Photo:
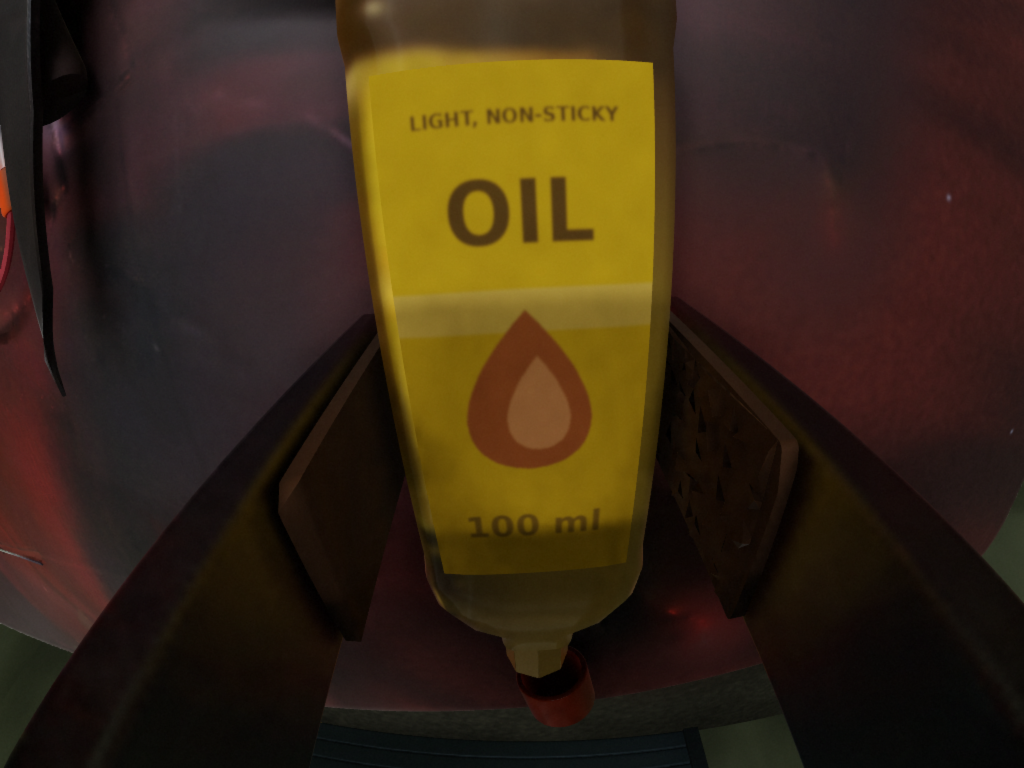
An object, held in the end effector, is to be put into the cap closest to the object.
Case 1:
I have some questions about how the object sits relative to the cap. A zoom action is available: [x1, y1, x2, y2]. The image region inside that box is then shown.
[360, 490, 610, 740]
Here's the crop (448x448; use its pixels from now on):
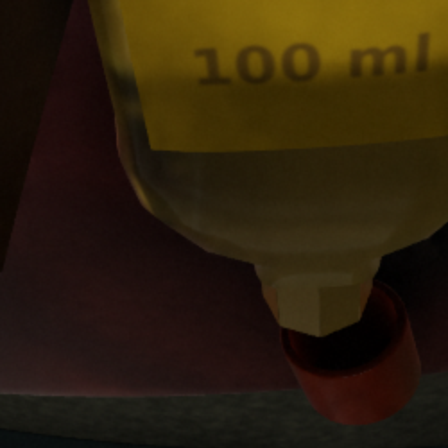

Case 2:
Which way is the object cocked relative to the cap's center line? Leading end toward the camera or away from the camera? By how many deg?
away, 6°

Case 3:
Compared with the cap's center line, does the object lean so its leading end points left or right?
left

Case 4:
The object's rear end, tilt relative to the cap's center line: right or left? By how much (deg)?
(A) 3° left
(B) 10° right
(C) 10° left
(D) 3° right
B

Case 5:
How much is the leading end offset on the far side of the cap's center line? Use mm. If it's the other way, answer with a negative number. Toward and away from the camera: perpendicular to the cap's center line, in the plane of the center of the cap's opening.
-1.2

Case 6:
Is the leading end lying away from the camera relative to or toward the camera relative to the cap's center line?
toward
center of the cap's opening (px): (342, 324)
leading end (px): (317, 291)
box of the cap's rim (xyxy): [288, 280, 396, 370]
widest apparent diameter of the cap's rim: 110 px
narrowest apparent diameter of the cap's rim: 87 px
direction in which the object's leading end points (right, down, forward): [0.05, 0.88, 0.46]

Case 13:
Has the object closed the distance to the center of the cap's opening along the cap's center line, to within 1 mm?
no
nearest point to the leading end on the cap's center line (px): (325, 281)
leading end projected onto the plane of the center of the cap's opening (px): (334, 333)
